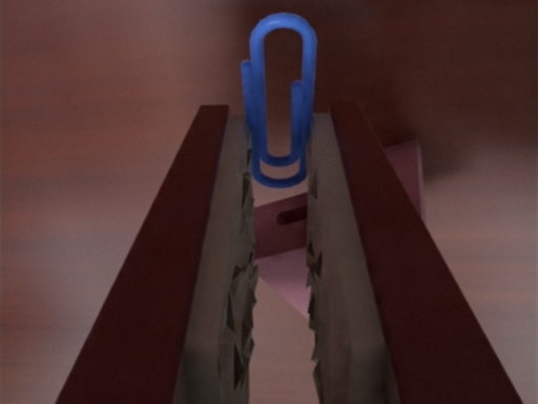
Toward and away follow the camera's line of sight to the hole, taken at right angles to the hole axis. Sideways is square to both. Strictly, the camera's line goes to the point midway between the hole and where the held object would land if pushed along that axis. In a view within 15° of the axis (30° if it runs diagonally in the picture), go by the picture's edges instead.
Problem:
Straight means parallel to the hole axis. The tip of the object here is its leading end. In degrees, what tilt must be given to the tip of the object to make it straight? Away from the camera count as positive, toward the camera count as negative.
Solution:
-16°
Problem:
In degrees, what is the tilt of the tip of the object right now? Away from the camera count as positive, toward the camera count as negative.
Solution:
+16°
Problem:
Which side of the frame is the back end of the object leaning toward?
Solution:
Right
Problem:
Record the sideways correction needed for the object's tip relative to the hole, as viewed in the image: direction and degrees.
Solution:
Right, 21°
